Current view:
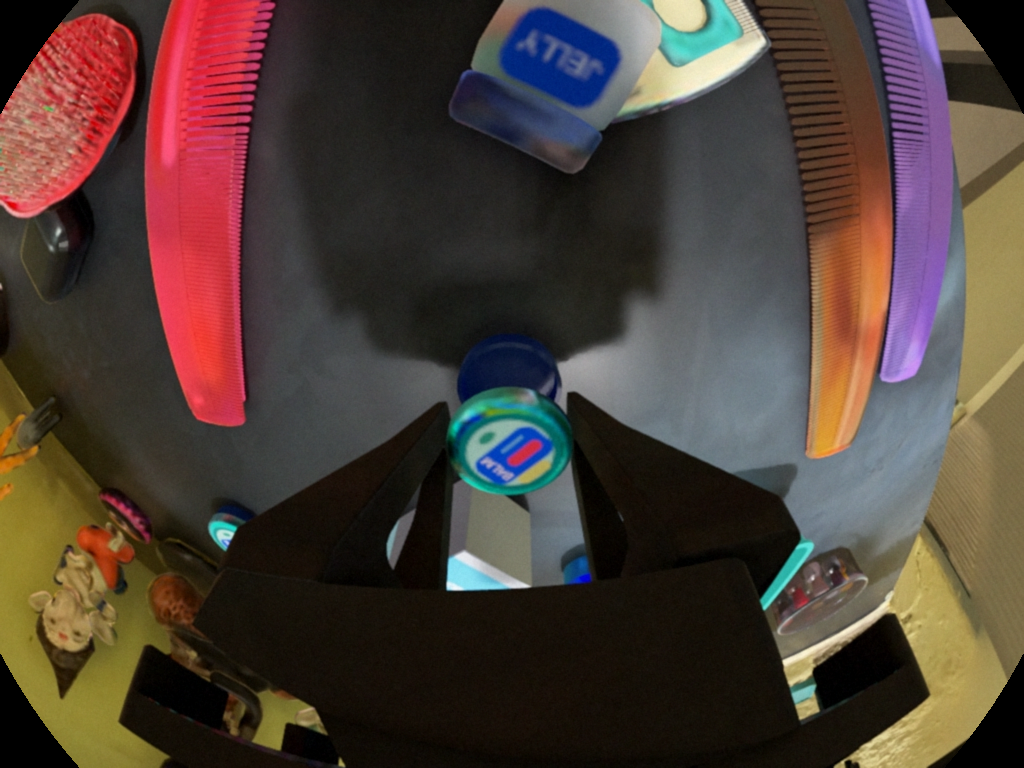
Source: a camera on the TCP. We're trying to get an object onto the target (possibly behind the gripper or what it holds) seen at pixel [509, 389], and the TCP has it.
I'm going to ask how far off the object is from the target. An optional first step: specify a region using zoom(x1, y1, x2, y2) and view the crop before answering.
zoom(410, 300, 650, 540)
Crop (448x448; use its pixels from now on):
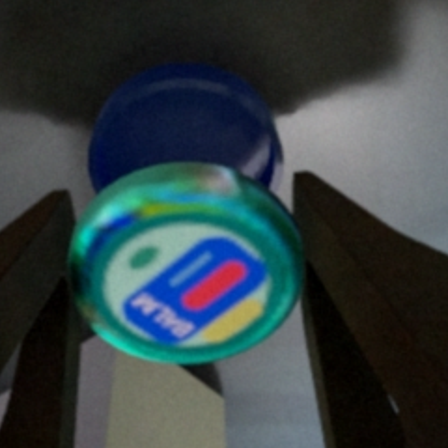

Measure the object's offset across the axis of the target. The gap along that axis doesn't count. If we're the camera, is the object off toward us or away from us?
away from us

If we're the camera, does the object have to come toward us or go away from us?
toward us

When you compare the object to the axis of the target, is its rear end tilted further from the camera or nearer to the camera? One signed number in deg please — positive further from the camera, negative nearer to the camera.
-1

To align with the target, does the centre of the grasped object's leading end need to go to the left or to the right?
Left
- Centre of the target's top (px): [185, 167]
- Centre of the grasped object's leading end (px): [186, 260]
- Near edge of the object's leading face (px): [189, 162]
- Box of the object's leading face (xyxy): [71, 162, 301, 340]
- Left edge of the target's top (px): [86, 164]
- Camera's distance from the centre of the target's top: 13.1 cm
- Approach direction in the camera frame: [0.01, -0.54, 0.84]
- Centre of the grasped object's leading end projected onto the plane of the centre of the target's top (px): [188, 186]
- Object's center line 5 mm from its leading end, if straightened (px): [185, 281]
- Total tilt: 2°
